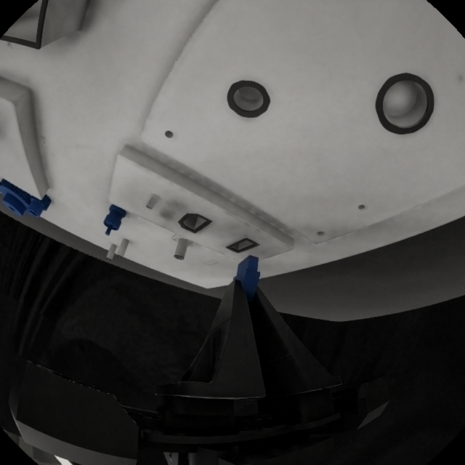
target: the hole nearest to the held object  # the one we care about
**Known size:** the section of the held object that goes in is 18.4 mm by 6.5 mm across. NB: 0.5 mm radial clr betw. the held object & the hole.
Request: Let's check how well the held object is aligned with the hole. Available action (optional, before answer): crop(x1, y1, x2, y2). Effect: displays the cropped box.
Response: crop(190, 200, 290, 300)
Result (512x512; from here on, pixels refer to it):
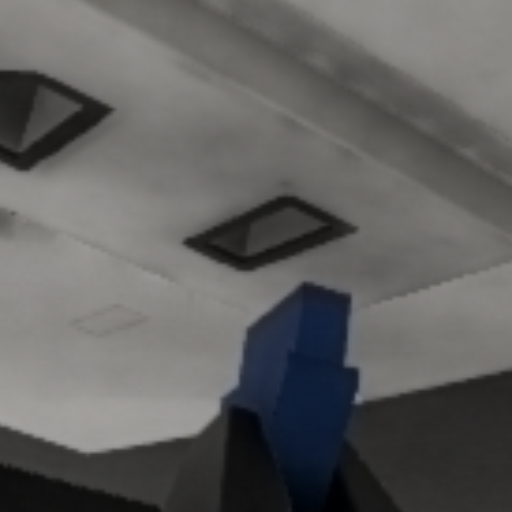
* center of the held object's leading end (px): x=296, y=313
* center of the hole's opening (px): x=265, y=236
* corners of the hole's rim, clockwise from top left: x=200, y=244, x=290, y=205, x=336, y=228, x=243, y=264
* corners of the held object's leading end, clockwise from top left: x=246, y=328, x=304, y=281, x=352, y=295, x=289, y=341
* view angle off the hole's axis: 65 degrees
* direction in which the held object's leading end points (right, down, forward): [0.15, -0.85, 0.51]
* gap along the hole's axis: 10 mm
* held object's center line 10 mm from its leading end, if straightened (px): x=285, y=387
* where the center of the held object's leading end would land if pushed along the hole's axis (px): x=307, y=243
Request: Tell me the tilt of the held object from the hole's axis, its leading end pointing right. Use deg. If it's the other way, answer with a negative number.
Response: -1
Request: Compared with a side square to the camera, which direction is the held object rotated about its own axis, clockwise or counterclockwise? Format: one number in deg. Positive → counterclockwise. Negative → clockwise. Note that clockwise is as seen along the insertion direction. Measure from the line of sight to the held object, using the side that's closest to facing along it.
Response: -22
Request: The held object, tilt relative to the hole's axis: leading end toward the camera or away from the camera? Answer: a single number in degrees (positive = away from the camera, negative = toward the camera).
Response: +2
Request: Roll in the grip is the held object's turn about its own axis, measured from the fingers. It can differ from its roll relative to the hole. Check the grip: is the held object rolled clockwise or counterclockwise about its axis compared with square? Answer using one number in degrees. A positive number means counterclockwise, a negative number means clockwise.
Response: +7
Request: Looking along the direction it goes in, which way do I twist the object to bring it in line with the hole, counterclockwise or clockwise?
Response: Twist it 15° clockwise.
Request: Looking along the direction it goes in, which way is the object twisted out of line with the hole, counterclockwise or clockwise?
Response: It's twisted 15° counterclockwise out of line.
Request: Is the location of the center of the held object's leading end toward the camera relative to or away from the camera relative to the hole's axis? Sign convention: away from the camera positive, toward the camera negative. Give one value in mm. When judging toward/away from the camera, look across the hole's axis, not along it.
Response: 0
